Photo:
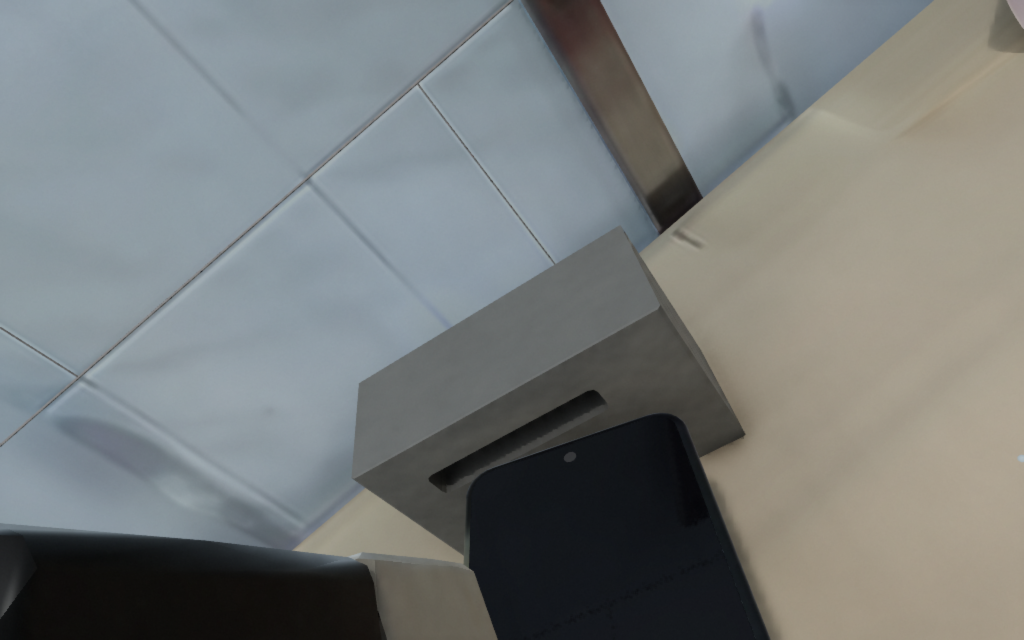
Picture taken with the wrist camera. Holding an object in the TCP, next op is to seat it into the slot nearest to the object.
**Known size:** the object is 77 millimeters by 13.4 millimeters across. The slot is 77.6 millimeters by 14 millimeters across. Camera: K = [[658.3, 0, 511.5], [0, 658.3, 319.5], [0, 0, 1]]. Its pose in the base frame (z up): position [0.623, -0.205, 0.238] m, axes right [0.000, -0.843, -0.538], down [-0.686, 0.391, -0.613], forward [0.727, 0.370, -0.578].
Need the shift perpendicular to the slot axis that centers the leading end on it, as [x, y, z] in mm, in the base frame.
[-3.8, 25.2, -8.4]
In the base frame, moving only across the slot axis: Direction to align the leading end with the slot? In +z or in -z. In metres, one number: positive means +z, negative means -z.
-0.0084
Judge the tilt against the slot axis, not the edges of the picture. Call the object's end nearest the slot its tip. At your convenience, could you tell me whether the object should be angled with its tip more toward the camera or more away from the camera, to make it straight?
Toward
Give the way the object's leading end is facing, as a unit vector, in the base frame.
[0.98, 0.14, -0.16]
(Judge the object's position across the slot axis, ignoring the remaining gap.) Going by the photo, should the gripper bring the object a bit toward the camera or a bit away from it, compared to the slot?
A bit away from the camera, 17.8 mm.
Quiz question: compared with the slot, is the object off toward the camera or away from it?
Toward it
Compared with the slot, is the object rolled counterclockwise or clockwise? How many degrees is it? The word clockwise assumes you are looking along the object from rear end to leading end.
10.6° clockwise
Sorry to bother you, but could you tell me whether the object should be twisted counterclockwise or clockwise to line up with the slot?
Counterclockwise
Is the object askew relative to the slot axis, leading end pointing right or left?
right
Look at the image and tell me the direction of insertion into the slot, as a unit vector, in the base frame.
[0.99, 0.15, 0.00]
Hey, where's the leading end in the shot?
(574,451)
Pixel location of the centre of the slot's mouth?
(516,443)
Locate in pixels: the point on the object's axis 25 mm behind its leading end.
(583,507)
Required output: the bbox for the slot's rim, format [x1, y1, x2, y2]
[425, 387, 611, 494]
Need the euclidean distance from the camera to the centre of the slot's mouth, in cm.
26.0 cm
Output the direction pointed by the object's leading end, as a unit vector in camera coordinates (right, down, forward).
[-0.03, -0.52, 0.85]
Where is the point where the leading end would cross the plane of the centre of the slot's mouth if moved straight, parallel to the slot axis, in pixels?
(561,402)
